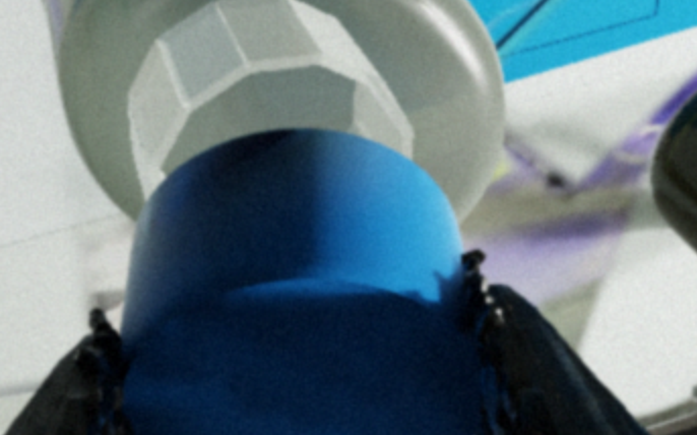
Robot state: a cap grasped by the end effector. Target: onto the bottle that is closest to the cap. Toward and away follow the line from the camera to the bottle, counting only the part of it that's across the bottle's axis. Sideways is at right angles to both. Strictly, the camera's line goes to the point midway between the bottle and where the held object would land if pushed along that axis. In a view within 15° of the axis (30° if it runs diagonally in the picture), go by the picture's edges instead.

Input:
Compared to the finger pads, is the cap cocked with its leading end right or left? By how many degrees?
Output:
0°
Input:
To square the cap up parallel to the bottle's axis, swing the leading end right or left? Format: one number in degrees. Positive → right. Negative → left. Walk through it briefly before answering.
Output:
Leading end at (296, 261)
20 mm back along its center line: (303, 398)
If it were straight, that would be at (349, 381)
The difference has a component of 49.1 px left
At about 9.99 px/mm, that's 49.1 / 9.99 = 4.9 mm
Its tail end leans asin(4.9 / 20) = 14° that way, so its leading end points right
Final answer: -14
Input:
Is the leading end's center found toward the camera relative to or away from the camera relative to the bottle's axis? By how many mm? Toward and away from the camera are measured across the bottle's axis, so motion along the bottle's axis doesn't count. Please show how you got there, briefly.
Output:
Leading end at (296, 261), bottle at (284, 179)
Gap along the axis ≈ 6.0 mm
Pushed straight on, it lands at (282, 232)
Its miss has a component of 46.8 px away from the camera
Scale that way ≈ 6.68 px/mm
Offset = 46.8 / 6.68 = 7.0 mm
Final answer: Away, 7.0 mm
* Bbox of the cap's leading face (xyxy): [131, 127, 459, 371]
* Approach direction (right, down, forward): [-0.26, -0.52, 0.81]
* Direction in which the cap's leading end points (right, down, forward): [-0.03, -0.61, 0.79]
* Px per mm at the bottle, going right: 8.5
